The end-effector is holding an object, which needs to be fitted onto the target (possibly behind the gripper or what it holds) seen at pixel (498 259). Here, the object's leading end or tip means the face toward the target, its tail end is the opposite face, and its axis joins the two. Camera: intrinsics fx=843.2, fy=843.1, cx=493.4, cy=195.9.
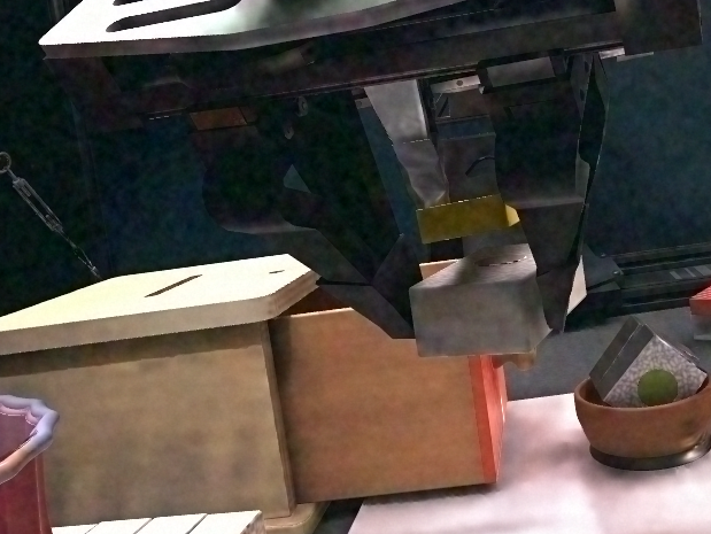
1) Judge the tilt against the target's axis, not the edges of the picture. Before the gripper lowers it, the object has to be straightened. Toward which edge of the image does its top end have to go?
Right
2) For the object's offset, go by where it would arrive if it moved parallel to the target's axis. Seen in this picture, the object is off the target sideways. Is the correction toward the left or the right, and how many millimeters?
Toward the right, 3.6 mm
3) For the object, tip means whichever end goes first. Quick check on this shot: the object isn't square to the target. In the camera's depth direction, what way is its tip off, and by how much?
Toward the camera, 4.5°
